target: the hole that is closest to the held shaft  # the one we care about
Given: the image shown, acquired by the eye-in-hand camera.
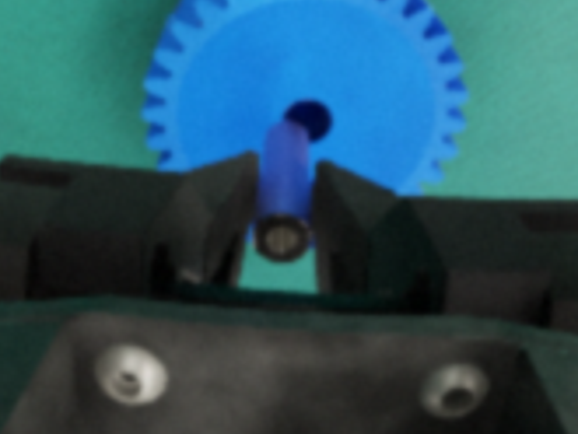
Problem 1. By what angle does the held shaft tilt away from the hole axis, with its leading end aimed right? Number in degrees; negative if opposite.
2
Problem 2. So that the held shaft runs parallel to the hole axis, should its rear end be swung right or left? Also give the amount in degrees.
2° right
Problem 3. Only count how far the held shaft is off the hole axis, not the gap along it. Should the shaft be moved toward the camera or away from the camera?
away from the camera
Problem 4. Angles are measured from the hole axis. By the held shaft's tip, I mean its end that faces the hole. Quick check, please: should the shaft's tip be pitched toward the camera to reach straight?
Yes
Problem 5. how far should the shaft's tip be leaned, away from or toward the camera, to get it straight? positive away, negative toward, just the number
-8°
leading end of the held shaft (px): [286, 140]
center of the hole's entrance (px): [307, 122]
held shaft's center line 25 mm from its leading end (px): [284, 179]
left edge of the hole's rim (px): [283, 124]
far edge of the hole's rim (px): [308, 142]
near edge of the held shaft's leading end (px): [284, 119]
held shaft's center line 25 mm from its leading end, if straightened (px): [290, 192]
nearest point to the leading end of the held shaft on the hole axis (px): [310, 147]
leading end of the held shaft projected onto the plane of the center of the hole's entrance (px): [285, 115]
